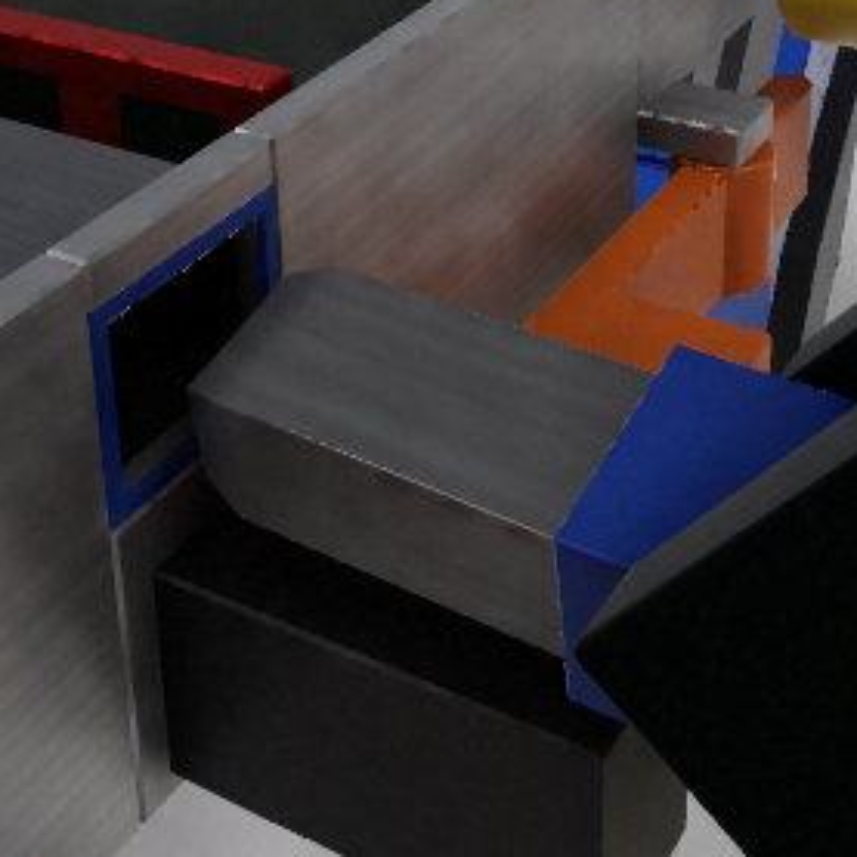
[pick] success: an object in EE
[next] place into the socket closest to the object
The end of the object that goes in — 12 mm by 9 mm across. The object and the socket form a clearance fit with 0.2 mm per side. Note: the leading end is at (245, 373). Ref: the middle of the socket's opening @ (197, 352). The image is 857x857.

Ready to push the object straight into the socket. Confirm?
No. Swing the object's back end 2.1° toward the top of the picture, pivoting on its leading end. Turn it 13.2° clockwise, as seen from its back end. Then slide it straight in.

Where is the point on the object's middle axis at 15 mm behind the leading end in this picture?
(479, 463)

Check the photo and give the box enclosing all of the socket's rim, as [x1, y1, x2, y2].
[116, 225, 268, 487]

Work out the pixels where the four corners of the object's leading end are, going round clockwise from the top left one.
(289, 259), (308, 360), (201, 489), (175, 387)

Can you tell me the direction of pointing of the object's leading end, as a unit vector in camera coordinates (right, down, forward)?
[-0.82, -0.21, 0.53]

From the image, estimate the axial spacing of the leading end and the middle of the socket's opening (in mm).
3

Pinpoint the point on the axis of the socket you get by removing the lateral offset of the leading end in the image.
(243, 368)

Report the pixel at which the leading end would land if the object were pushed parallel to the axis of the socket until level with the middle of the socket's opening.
(199, 357)

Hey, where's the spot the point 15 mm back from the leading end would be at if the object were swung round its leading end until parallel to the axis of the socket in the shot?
(480, 452)
